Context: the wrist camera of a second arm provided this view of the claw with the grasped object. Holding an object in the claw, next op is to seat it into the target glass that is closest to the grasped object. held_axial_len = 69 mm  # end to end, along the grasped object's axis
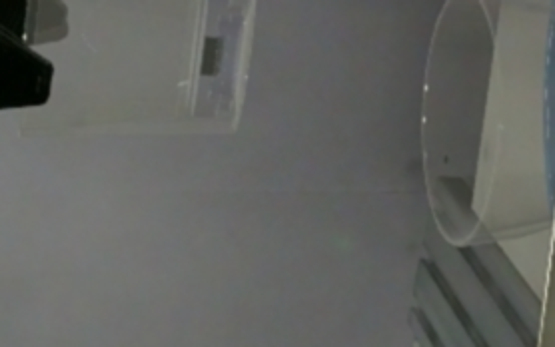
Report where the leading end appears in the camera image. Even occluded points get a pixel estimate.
x=245, y=59
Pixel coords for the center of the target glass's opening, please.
x=458, y=117
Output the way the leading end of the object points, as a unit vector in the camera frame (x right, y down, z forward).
[0.99, 0.12, -0.09]
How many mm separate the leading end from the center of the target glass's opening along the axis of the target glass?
68 mm
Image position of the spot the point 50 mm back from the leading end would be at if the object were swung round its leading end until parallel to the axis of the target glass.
x=87, y=64
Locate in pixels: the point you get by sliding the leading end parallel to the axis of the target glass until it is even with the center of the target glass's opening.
x=460, y=52
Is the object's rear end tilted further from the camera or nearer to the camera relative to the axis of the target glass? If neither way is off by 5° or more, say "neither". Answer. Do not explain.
further
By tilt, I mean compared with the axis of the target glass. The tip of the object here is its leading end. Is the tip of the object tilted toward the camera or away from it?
toward
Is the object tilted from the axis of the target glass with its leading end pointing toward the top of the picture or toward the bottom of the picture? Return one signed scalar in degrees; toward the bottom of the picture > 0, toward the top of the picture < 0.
7
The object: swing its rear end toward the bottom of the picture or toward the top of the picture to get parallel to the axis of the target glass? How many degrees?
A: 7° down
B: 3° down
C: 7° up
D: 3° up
A
